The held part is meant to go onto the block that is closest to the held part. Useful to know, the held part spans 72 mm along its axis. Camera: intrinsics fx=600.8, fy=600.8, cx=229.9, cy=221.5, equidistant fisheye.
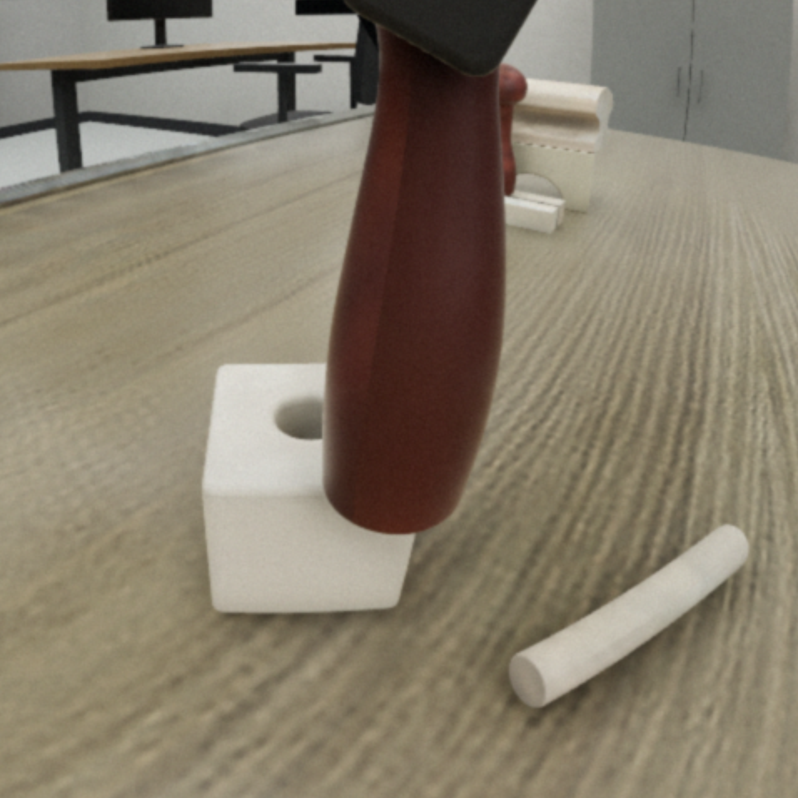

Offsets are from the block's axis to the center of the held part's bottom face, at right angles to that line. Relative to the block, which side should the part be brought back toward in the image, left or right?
Left

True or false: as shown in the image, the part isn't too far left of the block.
True

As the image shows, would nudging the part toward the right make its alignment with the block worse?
Yes

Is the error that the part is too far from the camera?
No

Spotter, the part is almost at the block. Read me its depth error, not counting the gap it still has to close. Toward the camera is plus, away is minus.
+14 mm

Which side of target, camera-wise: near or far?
Near.
